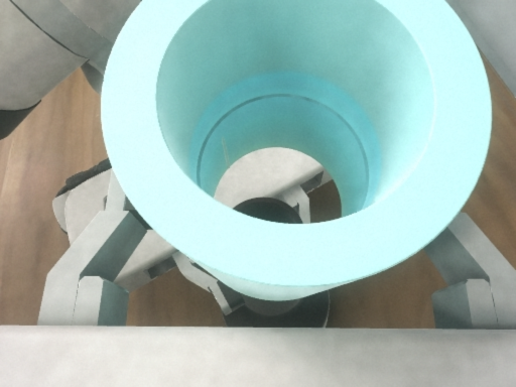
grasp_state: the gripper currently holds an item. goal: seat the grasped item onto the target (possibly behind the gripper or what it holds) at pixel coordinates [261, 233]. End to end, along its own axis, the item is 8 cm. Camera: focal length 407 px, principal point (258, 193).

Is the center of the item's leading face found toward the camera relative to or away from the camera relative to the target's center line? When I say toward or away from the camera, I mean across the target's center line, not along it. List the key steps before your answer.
Lower end at (276, 207), target at (261, 233)
Gap along the axis ≈ 61.4 mm
Pushed straight on, it lands at (283, 271)
Its miss has a component of 40.0 px toward the camera
Scale that way ≈ 1.88 px/mm
Offset = 40.0 / 1.88 = 21.3 mm
Final answer: toward

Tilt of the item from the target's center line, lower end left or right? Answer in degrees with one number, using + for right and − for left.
-3

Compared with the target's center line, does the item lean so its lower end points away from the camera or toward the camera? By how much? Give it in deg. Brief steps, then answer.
If it were straight, the item would be seen about 30° from end-on
It's seen about 14° from end-on
Its top leans 30 - 14 = 16° toward the camera, so its lower end points away from the camera
Final answer: away, 16°

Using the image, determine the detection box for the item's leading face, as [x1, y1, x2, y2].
[186, 124, 367, 300]

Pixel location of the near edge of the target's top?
(266, 275)

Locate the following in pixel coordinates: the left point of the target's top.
(217, 240)

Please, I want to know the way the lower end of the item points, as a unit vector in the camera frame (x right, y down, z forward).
[0.01, 0.28, 0.96]

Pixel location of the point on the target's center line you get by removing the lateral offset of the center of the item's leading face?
(247, 162)

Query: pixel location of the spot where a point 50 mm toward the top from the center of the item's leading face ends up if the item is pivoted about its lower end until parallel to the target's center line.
(266, 107)
